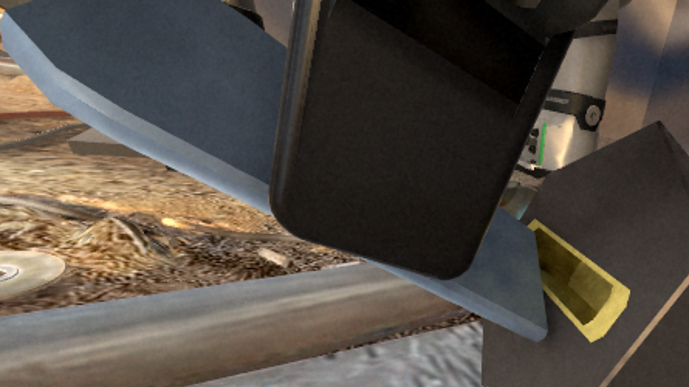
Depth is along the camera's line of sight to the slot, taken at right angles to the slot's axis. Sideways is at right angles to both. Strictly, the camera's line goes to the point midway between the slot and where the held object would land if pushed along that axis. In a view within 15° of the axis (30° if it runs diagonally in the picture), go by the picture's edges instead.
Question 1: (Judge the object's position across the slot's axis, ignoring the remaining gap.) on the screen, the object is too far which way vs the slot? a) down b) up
a
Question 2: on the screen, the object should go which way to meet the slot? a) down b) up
b
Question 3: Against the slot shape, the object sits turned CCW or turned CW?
CW
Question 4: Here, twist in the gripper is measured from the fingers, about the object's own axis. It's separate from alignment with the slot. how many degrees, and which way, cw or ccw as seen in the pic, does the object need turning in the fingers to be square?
18.2° ccw
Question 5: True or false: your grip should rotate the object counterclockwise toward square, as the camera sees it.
True
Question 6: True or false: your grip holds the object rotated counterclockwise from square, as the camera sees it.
False
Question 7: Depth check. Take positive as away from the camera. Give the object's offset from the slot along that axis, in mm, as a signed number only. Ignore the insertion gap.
+3.1
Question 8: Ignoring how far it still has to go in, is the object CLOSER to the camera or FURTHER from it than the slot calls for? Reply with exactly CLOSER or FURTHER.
FURTHER
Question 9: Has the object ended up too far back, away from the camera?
Yes
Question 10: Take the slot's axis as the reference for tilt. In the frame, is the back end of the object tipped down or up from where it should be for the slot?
up
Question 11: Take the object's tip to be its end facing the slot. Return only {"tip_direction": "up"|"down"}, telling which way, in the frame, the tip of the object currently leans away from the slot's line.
{"tip_direction": "down"}
